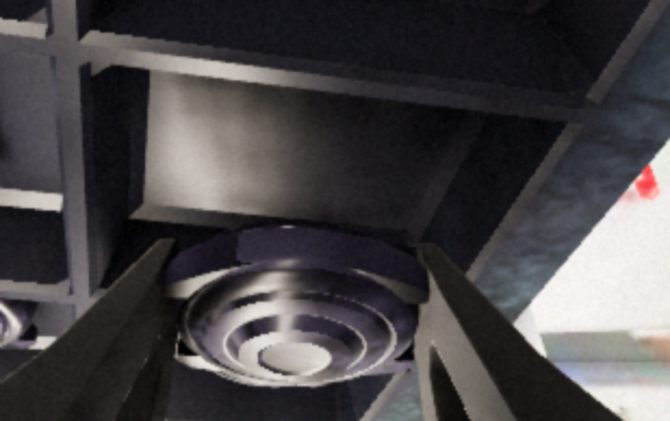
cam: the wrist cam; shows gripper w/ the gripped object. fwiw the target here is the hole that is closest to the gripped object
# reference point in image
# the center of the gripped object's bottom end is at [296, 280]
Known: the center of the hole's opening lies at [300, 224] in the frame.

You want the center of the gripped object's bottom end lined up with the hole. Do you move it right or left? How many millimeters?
right, 0.8 mm

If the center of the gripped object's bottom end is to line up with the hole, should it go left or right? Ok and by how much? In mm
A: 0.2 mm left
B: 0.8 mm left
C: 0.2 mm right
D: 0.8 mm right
D

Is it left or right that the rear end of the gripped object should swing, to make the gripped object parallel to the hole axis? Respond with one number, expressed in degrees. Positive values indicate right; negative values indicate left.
1.4

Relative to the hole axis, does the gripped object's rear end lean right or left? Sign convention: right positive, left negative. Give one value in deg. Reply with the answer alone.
-1.4

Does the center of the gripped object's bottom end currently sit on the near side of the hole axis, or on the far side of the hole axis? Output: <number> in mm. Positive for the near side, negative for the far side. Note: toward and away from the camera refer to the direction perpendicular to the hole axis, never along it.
-12.3

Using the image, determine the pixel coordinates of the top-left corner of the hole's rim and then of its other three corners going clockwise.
[81, 61], [580, 125], [440, 327], [91, 297]

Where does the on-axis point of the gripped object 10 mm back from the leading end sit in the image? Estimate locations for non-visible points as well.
[295, 341]

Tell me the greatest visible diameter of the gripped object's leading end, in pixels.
232 px

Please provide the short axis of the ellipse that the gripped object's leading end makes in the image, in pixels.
121 px

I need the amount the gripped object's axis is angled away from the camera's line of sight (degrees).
61.7°

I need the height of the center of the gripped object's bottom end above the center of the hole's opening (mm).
3.0 mm

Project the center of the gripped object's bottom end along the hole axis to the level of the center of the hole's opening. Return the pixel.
[296, 264]

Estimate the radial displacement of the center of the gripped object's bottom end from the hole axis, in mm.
12.3 mm
